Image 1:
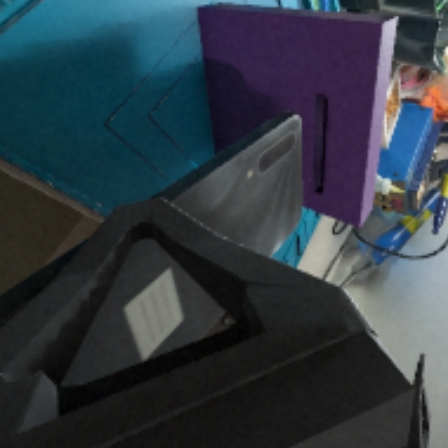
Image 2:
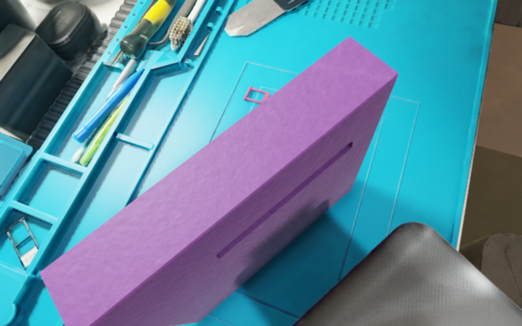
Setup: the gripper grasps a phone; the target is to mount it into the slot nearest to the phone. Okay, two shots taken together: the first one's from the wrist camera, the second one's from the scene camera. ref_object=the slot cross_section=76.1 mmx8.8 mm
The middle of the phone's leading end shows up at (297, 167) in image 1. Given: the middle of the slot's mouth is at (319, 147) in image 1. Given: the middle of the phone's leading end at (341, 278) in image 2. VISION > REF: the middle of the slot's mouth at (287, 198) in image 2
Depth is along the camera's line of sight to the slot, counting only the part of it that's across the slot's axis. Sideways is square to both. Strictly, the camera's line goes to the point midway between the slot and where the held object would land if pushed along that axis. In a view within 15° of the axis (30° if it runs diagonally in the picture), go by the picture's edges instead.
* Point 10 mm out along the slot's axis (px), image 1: (312, 154)
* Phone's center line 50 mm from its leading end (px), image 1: (243, 218)
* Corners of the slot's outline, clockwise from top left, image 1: (315, 92), (328, 94), (323, 195), (312, 191)
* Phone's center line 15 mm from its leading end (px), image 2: (372, 312)
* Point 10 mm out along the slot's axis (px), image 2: (303, 215)
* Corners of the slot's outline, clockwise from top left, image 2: (214, 255), (353, 139), (351, 148), (219, 258)
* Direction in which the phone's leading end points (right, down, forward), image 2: [-0.63, -0.68, 0.37]
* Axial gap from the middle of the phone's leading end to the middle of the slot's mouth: 3.76 cm
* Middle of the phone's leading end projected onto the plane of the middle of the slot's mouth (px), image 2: (275, 204)
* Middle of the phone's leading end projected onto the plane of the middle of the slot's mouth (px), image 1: (326, 141)
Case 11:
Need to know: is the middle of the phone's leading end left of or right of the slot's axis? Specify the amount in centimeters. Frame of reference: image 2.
Left, 0.54 cm
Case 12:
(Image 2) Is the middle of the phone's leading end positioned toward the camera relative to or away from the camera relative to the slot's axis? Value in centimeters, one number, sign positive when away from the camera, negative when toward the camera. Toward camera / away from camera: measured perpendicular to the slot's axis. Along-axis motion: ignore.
-0.60
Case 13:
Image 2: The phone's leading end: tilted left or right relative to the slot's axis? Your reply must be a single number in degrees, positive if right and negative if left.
0
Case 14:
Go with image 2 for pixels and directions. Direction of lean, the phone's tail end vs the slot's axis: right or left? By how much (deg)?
0°
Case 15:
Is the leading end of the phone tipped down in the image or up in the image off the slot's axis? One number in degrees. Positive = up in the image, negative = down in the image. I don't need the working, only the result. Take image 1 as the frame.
0
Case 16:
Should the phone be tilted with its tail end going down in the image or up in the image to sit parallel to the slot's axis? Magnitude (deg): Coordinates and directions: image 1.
0°
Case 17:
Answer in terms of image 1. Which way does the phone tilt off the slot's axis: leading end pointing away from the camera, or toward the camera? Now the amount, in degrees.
0°
